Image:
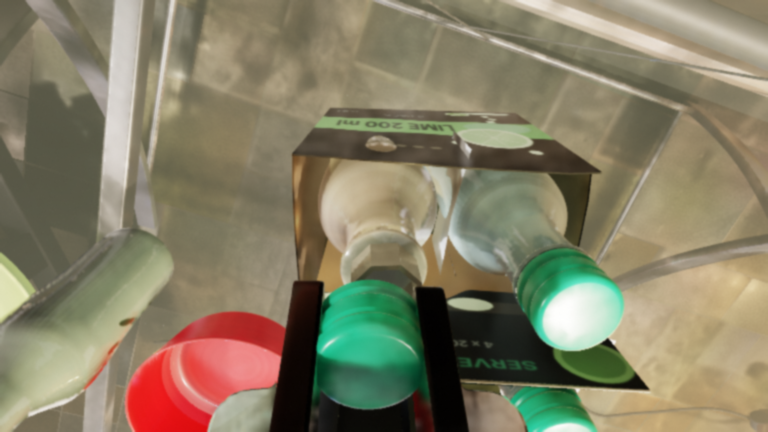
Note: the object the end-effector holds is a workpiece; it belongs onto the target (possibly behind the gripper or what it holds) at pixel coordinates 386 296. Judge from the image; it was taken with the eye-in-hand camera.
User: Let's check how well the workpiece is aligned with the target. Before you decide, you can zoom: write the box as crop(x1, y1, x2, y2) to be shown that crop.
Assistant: crop(270, 220, 460, 410)
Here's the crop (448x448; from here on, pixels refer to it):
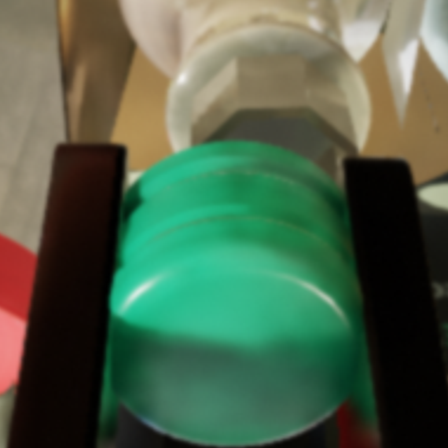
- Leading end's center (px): (233, 238)
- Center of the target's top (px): (274, 181)
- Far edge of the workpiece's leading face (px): (240, 327)
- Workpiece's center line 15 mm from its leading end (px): (235, 346)
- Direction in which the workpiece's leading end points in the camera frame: [-0.04, -0.46, 0.89]
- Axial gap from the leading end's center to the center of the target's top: 10.2 mm
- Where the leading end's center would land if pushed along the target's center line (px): (232, 184)
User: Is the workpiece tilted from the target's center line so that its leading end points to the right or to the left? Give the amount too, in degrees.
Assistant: Right, 1°
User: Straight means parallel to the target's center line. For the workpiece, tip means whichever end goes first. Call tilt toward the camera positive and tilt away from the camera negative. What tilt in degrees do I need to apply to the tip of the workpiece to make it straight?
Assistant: -5°
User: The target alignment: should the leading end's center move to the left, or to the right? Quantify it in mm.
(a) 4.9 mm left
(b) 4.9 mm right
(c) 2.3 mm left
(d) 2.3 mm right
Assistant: b
